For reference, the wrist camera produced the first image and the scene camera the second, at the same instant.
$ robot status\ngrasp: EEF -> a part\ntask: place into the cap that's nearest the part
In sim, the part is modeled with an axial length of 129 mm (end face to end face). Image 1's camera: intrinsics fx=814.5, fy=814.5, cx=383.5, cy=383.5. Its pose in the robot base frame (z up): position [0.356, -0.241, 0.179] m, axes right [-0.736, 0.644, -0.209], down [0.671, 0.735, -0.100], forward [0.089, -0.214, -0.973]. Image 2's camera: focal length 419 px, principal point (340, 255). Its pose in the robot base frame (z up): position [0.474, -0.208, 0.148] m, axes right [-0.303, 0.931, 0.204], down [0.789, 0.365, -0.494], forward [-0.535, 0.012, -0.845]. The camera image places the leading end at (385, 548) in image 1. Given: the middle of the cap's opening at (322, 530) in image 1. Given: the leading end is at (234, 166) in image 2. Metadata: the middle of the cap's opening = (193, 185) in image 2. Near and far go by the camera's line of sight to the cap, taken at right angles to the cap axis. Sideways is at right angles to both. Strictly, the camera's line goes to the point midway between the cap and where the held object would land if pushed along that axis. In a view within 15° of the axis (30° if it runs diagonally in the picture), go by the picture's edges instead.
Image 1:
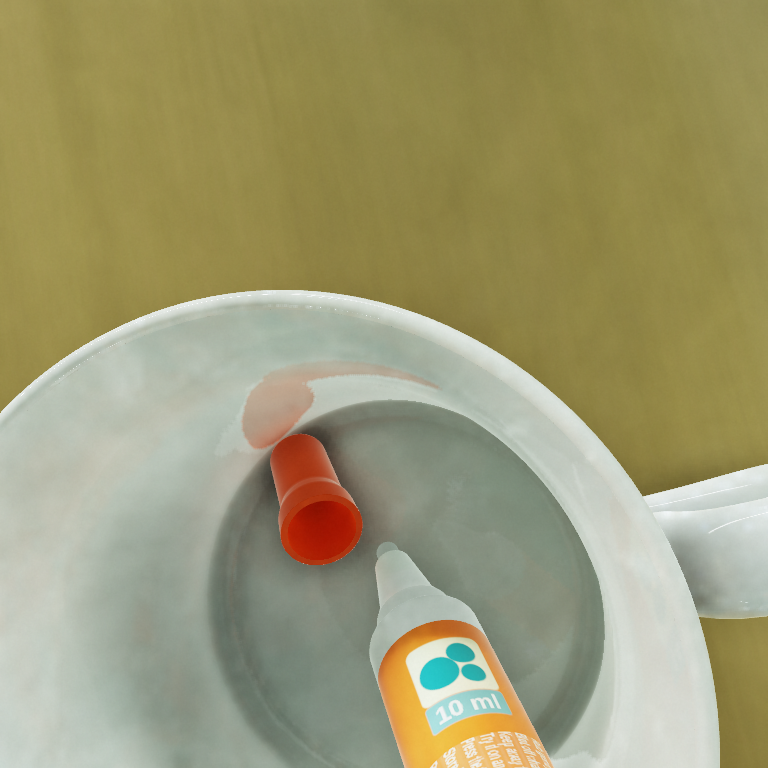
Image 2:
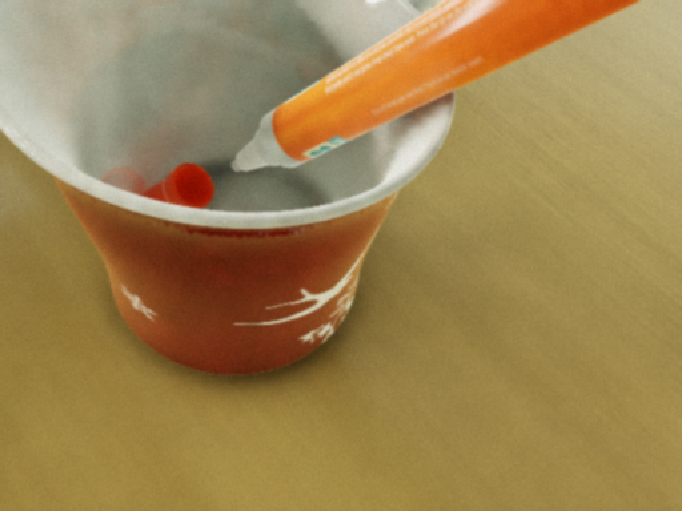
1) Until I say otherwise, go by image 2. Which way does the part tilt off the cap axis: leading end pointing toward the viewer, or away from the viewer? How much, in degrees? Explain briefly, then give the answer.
If it were straight, the part would be seen about 41° from end-on
It's seen about 40° from end-on
Its rear end leans 41 - 40 = 1° toward the viewer, so its leading end points away from the viewer
Answer: away, 1 deg
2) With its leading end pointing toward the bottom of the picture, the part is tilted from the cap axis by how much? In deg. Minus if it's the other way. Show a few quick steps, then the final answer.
Leading end at (234, 166)
50 mm back along its center line: (347, 104)
If it were straight, that would be at (353, 112)
The difference has a component of 9.7 px toward the top of the picture
At about 4.19 px/mm, that's 9.7 / 4.19 = 2.3 mm
Its rear end leans asin(2.3 / 50) = 3° that way, so its leading end points toward the bottom of the picture
Answer: +3
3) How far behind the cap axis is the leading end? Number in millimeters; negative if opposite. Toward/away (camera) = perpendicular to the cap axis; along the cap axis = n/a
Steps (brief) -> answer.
Image 2: leading end at (234, 166), cap at (193, 185)
Image 1: leading end at (385, 548), cap at (322, 530)
Let g be the gap along the axis, d the offset away from image 2's camera, and s the offset downward in image 2
s ≈ 0.1 mm
In image 2 it looks 14.3 mm out along the axis: 0.57 g + 0.82 d = 14.3
In image 1 it looks 9.3 mm across the axis (right is positive): 1.0 d + 0.04 s = 9.3
Solving: g = 11.7 mm, d = 9.3 mm
Answer: +9.3
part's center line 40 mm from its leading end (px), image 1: (457, 720)
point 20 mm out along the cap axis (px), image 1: (345, 599)
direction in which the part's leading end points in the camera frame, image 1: [-0.23, -0.37, 0.90]
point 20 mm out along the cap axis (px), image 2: (229, 169)
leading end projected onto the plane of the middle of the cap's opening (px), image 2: (214, 176)
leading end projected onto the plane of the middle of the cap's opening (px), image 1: (369, 512)
